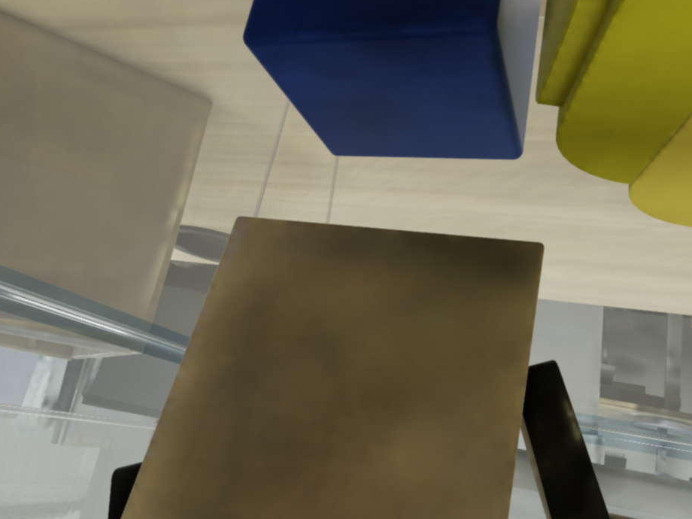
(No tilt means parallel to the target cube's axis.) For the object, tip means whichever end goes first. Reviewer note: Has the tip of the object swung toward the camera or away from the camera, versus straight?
The tip has swung 6° away from the camera.
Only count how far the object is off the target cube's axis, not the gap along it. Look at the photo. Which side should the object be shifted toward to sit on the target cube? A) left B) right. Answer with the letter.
A
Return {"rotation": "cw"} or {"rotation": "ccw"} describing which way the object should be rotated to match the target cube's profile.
{"rotation": "ccw"}
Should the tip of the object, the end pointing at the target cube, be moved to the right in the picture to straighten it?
No
